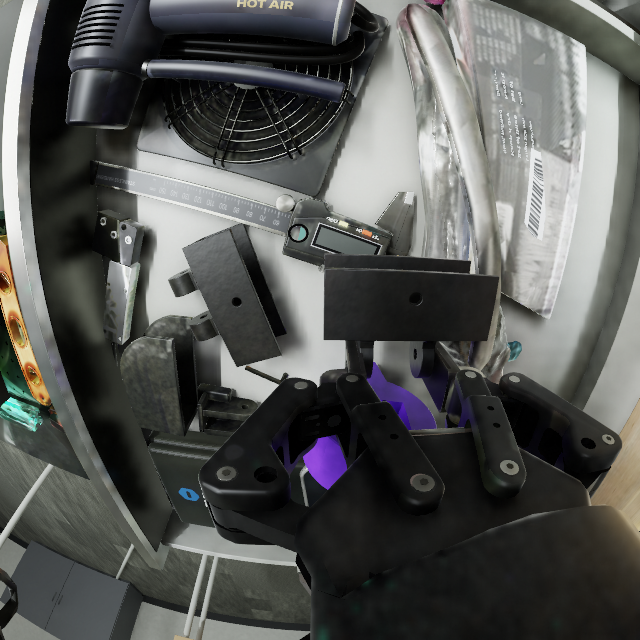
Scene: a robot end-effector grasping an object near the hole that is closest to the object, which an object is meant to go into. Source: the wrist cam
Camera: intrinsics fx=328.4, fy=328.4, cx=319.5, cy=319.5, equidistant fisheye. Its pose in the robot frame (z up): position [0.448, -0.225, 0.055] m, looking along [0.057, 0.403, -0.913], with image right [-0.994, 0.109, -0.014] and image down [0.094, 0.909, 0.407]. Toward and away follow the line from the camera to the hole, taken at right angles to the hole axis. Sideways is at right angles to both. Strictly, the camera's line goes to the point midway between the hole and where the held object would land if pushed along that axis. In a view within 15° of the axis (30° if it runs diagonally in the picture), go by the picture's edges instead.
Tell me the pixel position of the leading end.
x=390, y=374
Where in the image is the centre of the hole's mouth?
x=376, y=412
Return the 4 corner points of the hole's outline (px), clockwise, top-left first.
x=343, y=394, x=403, y=402, x=412, y=431, x=345, y=424
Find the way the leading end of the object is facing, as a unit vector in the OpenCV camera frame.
[-0.02, 0.93, 0.38]
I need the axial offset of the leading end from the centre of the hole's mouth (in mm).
29 mm
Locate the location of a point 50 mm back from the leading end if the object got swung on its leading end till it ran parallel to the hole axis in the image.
x=419, y=282
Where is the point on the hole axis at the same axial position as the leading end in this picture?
x=391, y=371
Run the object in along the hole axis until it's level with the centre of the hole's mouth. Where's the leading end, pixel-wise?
x=375, y=416
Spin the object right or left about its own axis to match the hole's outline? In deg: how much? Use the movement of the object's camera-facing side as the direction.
0 degrees
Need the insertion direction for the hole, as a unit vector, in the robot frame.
[0.29, 0.96, 0.00]
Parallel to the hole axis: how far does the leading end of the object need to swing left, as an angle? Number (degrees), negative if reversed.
10
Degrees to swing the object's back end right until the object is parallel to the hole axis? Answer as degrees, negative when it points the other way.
10
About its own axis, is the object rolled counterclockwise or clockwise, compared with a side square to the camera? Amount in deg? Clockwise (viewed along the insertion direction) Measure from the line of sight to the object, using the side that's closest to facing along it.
Counterclockwise, 14 degrees
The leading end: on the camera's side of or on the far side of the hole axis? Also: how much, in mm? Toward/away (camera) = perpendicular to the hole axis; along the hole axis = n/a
Camera's side, 4 mm
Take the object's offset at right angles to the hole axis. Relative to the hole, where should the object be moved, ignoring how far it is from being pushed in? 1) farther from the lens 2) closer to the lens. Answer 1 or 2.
1
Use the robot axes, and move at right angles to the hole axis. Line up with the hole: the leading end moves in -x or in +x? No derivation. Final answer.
-x
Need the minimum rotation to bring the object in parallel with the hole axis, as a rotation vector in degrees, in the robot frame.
[-2, 1, -10]
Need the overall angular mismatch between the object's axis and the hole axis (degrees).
10 degrees
